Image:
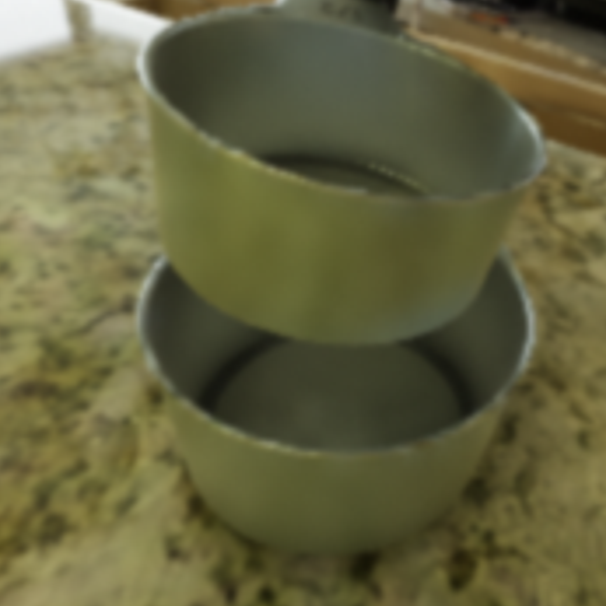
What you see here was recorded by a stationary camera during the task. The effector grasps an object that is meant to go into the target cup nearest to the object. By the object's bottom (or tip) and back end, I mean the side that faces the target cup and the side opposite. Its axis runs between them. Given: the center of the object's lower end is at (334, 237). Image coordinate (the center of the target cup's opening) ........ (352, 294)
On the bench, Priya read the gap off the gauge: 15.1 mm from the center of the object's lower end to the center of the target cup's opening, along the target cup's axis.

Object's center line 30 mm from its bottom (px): (359, 111)
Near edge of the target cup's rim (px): (345, 450)
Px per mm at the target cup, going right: 4.5
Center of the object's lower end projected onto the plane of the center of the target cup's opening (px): (331, 290)

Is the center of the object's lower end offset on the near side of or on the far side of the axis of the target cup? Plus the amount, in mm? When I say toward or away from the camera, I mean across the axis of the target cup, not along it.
Far side, 0.9 mm

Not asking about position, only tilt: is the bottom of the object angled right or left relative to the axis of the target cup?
Left

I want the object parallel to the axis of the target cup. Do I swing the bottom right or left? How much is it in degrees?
Right, 6°
